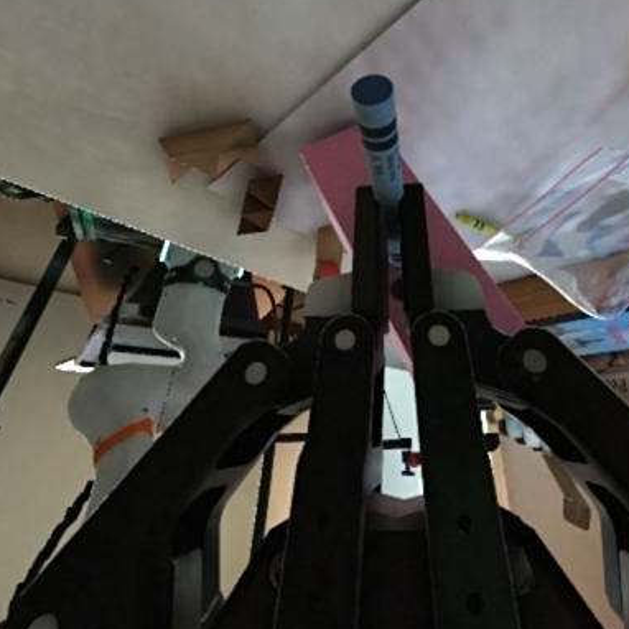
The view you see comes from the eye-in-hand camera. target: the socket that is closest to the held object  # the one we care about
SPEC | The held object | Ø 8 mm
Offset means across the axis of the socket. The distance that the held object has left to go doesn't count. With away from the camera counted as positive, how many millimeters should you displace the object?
-7 mm
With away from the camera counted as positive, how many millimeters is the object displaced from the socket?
7 mm
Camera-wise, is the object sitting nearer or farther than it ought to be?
farther
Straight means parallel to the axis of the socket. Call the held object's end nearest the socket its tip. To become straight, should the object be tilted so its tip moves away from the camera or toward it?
It should be tilted so its tip moves toward the camera.
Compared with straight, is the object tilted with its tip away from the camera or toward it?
It's tilted with its tip away from the camera.
